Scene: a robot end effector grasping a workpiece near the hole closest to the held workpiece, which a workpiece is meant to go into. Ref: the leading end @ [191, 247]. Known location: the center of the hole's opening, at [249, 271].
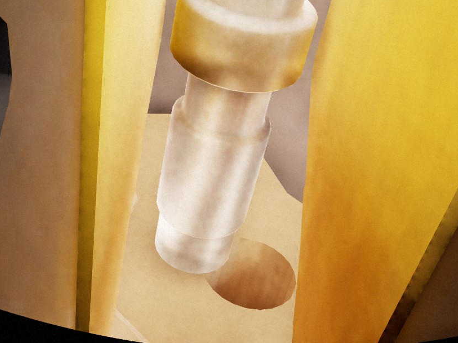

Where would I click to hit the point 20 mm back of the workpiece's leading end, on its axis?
[212, 163]

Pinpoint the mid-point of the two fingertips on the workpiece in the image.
[242, 22]

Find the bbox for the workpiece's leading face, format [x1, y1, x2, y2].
[154, 220, 229, 276]

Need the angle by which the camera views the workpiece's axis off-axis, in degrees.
45.5

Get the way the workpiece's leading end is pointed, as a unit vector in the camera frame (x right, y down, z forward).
[-0.17, 0.80, 0.57]

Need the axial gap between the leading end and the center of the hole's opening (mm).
8.1

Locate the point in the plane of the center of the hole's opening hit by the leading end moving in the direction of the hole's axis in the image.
[184, 278]

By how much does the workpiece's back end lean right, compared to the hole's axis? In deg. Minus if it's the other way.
0.5

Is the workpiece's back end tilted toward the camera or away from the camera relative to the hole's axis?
toward

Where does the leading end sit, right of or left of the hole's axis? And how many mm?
11.8 mm left

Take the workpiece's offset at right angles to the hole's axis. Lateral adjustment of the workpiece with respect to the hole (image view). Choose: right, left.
Right

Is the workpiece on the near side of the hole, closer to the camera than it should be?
Yes

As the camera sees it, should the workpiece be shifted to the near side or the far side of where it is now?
the far side
